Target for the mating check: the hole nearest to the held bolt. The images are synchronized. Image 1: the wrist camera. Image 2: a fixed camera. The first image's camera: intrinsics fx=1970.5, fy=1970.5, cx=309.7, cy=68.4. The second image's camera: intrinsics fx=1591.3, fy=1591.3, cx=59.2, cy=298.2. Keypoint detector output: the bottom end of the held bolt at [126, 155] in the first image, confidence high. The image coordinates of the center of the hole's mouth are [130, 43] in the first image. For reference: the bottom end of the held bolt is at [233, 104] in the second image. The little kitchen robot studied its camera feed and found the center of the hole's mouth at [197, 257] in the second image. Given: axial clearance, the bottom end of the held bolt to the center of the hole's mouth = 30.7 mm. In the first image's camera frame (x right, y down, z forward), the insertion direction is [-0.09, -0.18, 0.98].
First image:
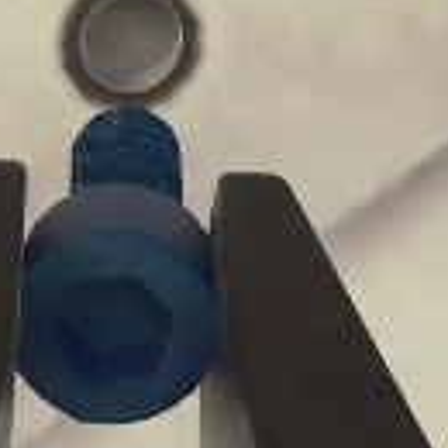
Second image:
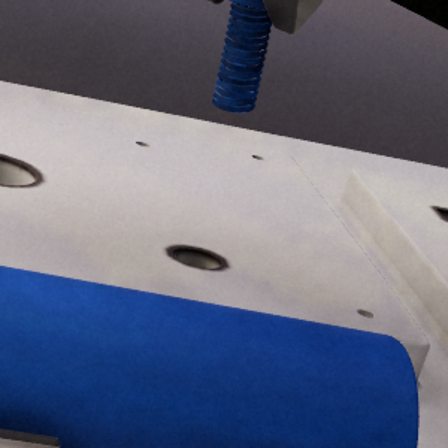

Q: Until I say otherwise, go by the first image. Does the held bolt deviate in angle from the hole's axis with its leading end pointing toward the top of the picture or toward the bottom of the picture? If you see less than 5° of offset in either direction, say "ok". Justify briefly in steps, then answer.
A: Leading end at [126, 155]
20 mm back along its center line: [119, 272]
If it were straight, that would be at [125, 229]
The difference has a component of 43.8 px toward the bottom of the picture
At about 15.58 px/mm, that's 43.8 / 15.58 = 2.8 mm
Its back end leans asin(2.8 / 20) = 8° that way, so its leading end points toward the top of the picture
=> Up

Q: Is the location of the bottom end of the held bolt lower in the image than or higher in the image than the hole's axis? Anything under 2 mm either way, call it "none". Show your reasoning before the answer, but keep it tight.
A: Leading end at [126, 155], hole at [130, 43]
Gap along the axis ≈ 30.7 mm
Pushed straight in, it lands at [128, 75]
Its miss has a component of 32.3 px toward the bottom of the picture
Scale that way ≈ 11.32 px/mm
Offset = 32.3 / 11.32 = 2.9 mm
=> Lower

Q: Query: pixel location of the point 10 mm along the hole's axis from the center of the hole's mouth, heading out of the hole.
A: [130, 64]

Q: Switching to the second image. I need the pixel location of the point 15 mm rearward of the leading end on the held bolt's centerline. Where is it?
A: [249, 25]

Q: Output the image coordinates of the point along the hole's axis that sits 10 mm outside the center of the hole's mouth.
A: [211, 208]

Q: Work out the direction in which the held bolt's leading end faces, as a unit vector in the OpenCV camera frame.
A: [-0.13, 0.87, 0.48]

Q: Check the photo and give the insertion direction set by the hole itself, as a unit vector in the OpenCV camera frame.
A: [-0.22, 0.90, 0.37]

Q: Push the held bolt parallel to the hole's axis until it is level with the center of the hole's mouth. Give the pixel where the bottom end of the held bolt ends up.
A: [190, 260]
